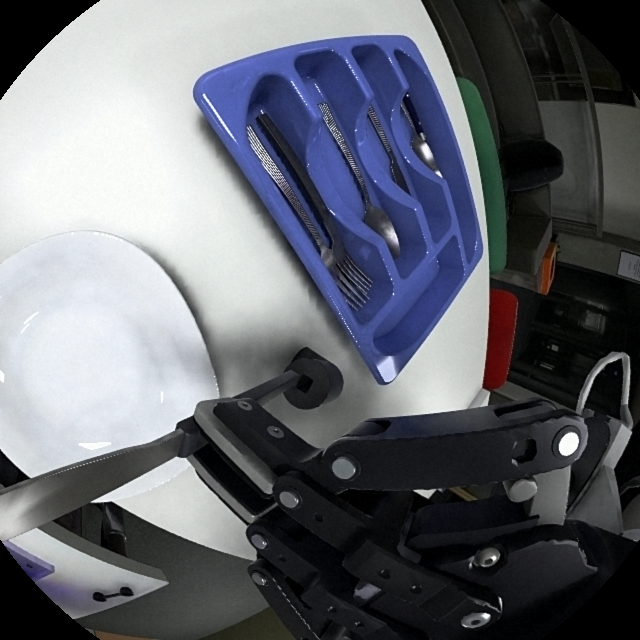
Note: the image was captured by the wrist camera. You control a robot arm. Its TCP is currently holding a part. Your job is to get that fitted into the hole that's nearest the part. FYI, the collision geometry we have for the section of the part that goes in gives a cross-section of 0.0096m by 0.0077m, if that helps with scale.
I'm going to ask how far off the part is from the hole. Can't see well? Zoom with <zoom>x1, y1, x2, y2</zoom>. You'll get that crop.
<zoom>250, 330, 350, 430</zoom>
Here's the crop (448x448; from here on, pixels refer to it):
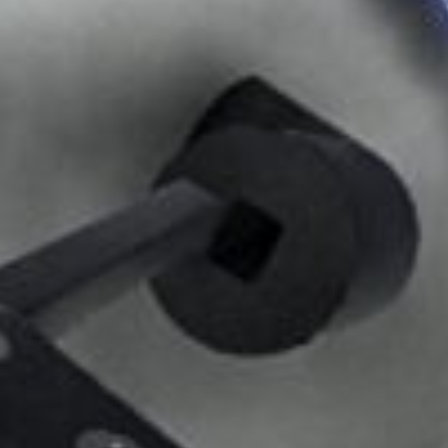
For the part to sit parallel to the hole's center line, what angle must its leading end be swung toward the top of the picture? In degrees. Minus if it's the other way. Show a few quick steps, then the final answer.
Leading end at [191, 212]
50 mm back along its center line: [52, 293]
If it were straight, that would be at [22, 211]
The difference has a component of 82.4 px toward the bottom of the picture
At about 8.52 px/mm, that's 82.4 / 8.52 = 9.7 mm
Its rear end leans asin(9.7 / 50) = 11° that way, so its leading end points toward the top of the picture
=> -11
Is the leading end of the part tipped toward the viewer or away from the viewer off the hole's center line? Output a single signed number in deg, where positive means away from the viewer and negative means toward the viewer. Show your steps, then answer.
Leading end at [191, 212]
50 mm back along its center line: [52, 293]
If it were straight, that would be at [22, 211]
The difference has a component of 21.5 px toward the viewer
At about 7.33 px/mm, that's 21.5 / 7.33 = 2.9 mm
Its rear end leans asin(2.9 / 50) = 3° that way, so its leading end points away from the viewer
=> 3
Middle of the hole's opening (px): [244, 241]
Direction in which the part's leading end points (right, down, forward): [0.23, 0.01, 0.97]
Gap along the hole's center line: 18.9 mm
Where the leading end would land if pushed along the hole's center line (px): [235, 211]
